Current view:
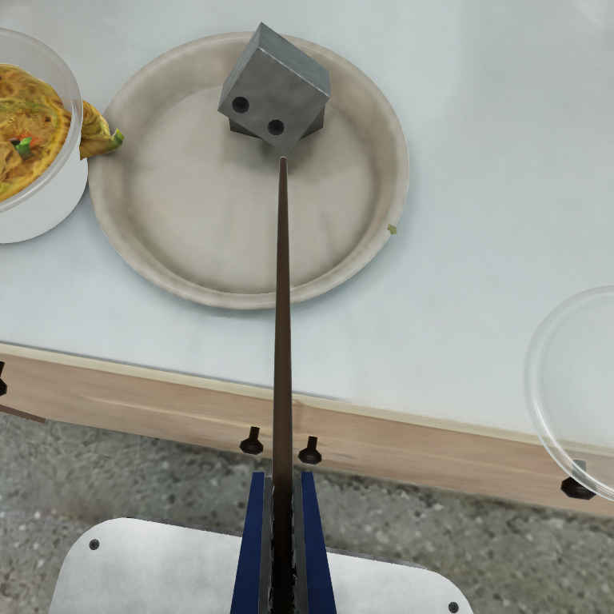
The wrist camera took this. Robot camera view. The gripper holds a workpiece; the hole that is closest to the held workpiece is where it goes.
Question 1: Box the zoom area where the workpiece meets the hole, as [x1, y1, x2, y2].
[230, 110, 330, 210]
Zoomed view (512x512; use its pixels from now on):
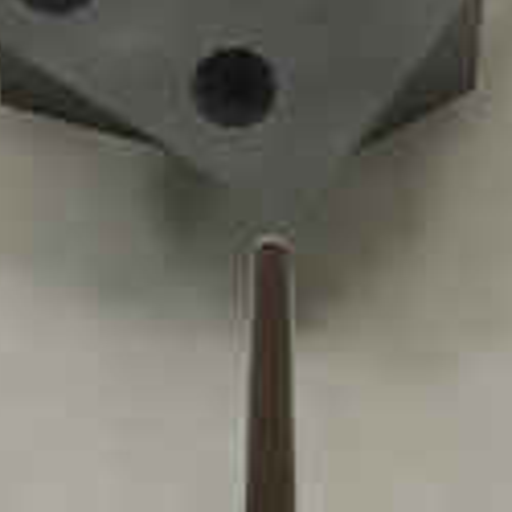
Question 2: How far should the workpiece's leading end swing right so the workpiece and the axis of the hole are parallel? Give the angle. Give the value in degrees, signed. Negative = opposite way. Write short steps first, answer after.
Leading end at [271, 248]
30 mm back along its center line: [271, 444]
If it were straight, that would be at [266, 415]
The difference has a component of 6.4 px right
At about 10.48 px/mm, that's 6.4 / 10.48 = 0.6 mm
Its rear end leans asin(0.6 / 30) = 1° that way, so its leading end points left
Answer: 1
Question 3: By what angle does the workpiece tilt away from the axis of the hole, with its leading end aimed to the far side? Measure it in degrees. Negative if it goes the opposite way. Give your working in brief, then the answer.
If it were straight, the workpiece would be seen about 31° from end-on
It's seen about 37° from end-on
Its rear end leans 37 - 31 = 6° to the far side, so its leading end points to the near side
Answer: -6
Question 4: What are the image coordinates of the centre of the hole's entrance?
[234, 88]
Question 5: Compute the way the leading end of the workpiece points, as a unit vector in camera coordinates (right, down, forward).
[-0.02, -0.79, 0.61]
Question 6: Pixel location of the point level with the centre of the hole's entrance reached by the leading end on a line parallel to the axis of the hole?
[276, 93]
